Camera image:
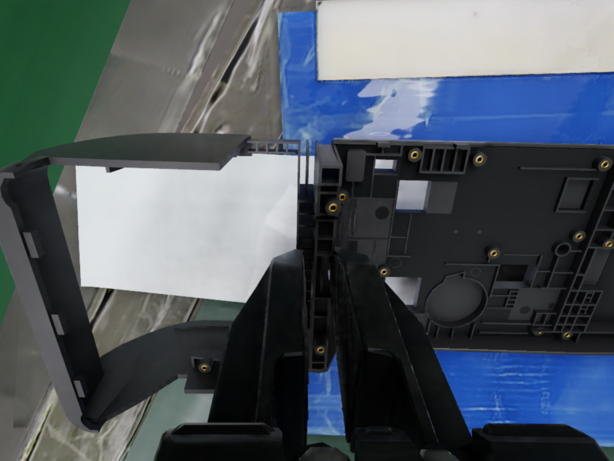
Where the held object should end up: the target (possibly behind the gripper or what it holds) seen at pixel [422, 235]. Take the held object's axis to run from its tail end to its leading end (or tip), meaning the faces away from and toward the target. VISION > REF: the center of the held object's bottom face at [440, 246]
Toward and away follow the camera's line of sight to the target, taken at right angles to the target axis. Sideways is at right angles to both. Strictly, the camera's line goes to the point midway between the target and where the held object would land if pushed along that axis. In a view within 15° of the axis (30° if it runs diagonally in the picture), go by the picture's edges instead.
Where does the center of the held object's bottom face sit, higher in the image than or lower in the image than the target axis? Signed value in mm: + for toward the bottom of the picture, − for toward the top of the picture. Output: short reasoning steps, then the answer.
Leading end at [440, 246], target at [422, 235]
Gap along the axis ≈ 25.0 mm
Pushed straight on, it lands at [422, 237]
Its miss has a component of 2.0 px toward the bottom of the picture
Scale that way ≈ 2.35 px/mm
Offset = 2.0 / 2.35 = 0.9 mm
Answer: 0.9
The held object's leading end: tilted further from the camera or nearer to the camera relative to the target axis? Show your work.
Leading end at [440, 246]
30 mm back along its center line: [479, 294]
If it were straight, that would be at [475, 262]
The difference has a component of 22.2 px further from the camera
At about 3.64 px/mm, that's 22.2 / 3.64 = 6.1 mm
Its tail end leans asin(6.1 / 30) = 12° that way, so its leading end points nearer to the camera
Answer: Nearer
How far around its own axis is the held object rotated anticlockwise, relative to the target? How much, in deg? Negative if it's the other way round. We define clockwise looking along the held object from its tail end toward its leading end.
-1
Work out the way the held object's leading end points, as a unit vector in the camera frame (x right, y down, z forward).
[0.00, -0.42, 0.91]
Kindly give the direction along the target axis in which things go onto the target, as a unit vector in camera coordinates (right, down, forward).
[0.08, -0.11, 0.99]
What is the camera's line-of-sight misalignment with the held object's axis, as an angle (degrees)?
34
